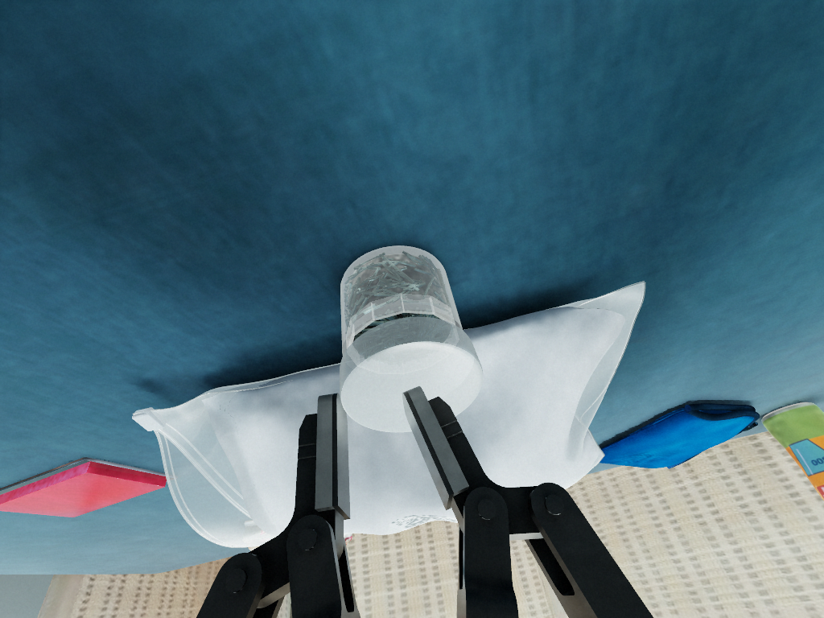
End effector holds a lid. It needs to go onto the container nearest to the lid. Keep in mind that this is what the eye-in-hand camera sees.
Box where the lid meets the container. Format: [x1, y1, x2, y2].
[280, 250, 530, 500]
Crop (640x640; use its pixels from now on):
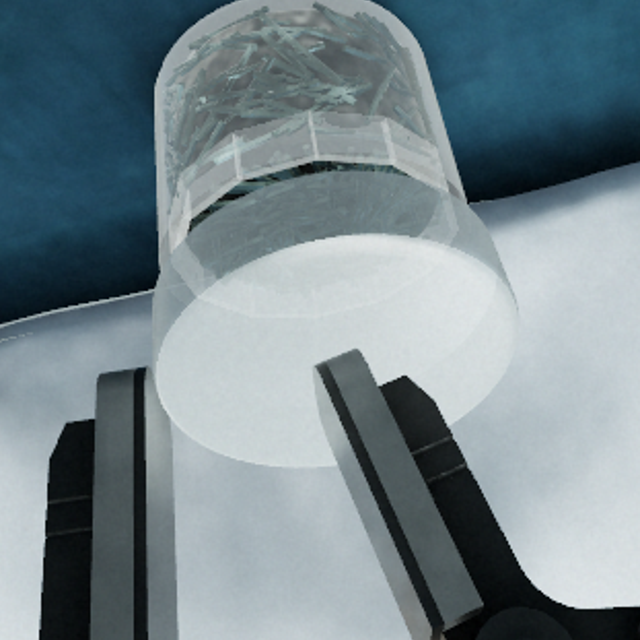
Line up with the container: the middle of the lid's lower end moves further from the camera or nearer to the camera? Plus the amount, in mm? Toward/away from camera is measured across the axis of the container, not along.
further, 1.8 mm
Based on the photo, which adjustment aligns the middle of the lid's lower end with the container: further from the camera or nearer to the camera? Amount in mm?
further, 1.8 mm
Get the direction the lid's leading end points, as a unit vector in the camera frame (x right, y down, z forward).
[-0.16, -0.64, 0.75]
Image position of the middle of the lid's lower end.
(329, 302)
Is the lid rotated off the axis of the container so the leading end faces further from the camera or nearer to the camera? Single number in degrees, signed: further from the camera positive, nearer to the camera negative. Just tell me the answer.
+10
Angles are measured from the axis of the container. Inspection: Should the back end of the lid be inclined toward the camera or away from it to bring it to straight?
The back end should be inclined 10° away from the camera.
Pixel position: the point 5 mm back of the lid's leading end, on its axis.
(334, 327)
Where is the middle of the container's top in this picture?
(316, 246)
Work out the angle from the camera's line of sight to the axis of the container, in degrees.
57°
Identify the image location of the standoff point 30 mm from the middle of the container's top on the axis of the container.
(344, 418)
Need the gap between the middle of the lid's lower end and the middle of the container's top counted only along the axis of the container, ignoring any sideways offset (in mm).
11.8 mm
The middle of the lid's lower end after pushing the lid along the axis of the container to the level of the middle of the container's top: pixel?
(319, 239)
